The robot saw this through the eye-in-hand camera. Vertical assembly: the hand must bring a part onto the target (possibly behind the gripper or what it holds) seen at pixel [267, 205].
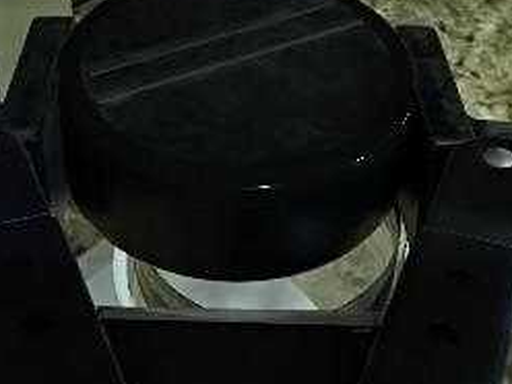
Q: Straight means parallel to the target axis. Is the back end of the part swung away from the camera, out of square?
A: Yes
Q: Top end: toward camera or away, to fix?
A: toward
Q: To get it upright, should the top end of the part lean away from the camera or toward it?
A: toward
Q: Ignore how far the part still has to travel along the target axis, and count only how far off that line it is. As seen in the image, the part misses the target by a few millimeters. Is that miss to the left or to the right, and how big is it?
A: To the left, 6.1 mm
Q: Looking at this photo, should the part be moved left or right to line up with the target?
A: It should be moved right.
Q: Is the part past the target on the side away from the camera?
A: Yes
